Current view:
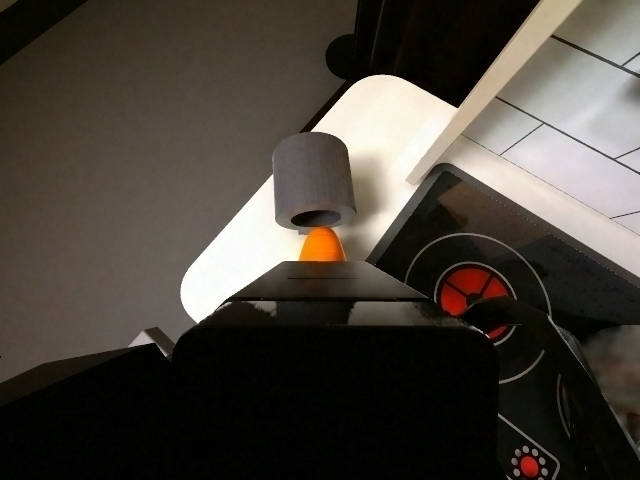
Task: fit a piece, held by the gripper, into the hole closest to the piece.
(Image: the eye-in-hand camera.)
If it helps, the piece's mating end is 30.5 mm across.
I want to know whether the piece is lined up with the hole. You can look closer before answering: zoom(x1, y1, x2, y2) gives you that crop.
zoom(270, 170, 370, 270)
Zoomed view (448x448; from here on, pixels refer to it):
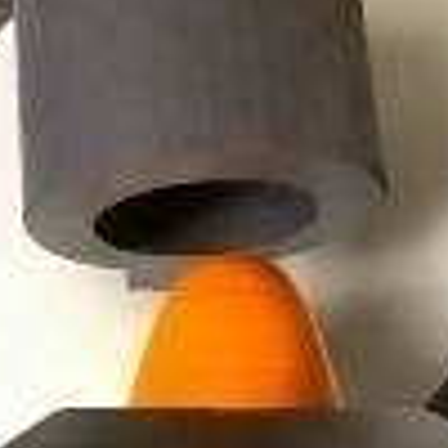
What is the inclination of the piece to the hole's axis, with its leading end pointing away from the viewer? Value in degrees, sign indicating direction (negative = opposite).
0
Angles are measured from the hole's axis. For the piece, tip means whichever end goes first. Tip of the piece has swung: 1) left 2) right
2
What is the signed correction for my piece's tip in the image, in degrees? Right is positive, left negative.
-6°
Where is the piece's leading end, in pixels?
(235, 256)
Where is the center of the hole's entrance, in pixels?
(207, 222)
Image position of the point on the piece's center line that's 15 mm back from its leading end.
(234, 358)
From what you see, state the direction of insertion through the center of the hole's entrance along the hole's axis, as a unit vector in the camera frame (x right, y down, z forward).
[-0.09, -0.97, 0.22]
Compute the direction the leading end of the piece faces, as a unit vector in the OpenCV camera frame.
[0.01, -0.98, 0.22]
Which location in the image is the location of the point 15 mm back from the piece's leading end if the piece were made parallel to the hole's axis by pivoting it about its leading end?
(246, 358)
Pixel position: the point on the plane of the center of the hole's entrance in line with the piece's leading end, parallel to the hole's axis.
(232, 224)
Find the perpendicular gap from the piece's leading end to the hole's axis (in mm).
4.1 mm
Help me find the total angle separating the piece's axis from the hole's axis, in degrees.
6°
